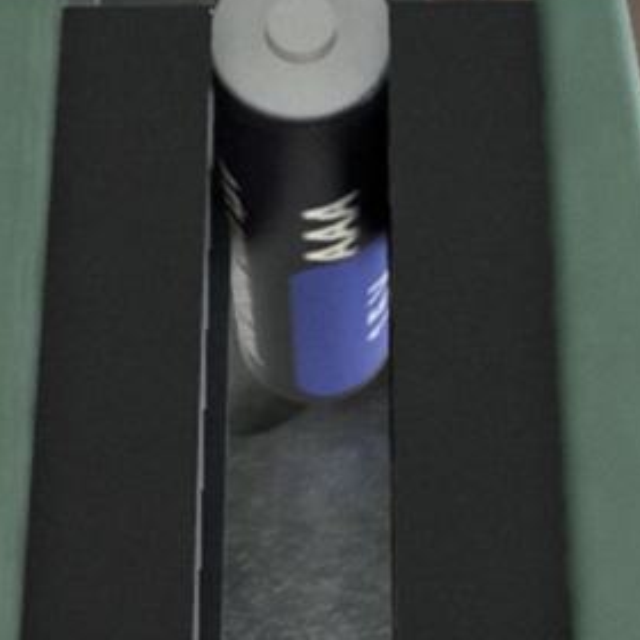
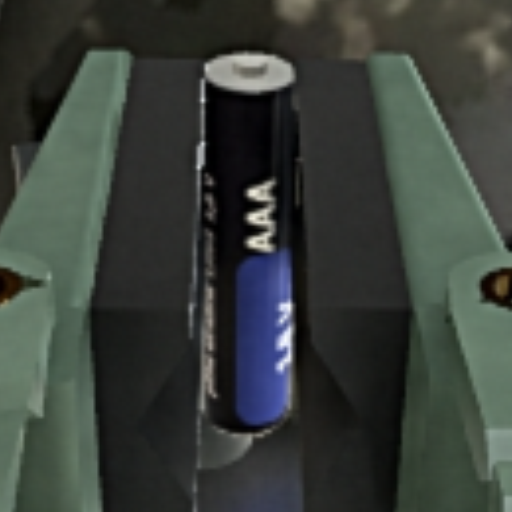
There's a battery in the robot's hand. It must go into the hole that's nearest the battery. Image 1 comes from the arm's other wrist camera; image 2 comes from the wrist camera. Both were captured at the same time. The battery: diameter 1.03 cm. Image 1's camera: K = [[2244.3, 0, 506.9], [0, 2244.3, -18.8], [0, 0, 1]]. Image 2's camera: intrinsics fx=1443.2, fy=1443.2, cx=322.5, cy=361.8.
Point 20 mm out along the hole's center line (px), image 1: x=229, y=274
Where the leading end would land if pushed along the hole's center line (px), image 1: x=316, y=345
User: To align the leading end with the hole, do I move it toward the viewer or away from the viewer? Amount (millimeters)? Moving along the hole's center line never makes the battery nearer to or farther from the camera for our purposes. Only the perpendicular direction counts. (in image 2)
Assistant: 0 mm
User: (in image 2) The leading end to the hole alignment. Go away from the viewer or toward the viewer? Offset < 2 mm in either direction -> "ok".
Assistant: ok
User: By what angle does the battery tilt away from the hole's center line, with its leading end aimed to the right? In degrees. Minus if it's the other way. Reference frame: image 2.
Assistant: 1
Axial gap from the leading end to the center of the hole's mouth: 3 mm
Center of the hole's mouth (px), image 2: x=200, y=432
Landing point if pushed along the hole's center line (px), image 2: x=245, y=433
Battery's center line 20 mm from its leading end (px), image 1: x=310, y=216
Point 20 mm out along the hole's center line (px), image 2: x=202, y=303
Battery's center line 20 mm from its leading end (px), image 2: x=247, y=268
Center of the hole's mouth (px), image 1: x=239, y=346
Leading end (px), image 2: x=245, y=414
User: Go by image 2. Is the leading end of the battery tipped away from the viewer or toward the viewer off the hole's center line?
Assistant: Toward
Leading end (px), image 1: x=316, y=335
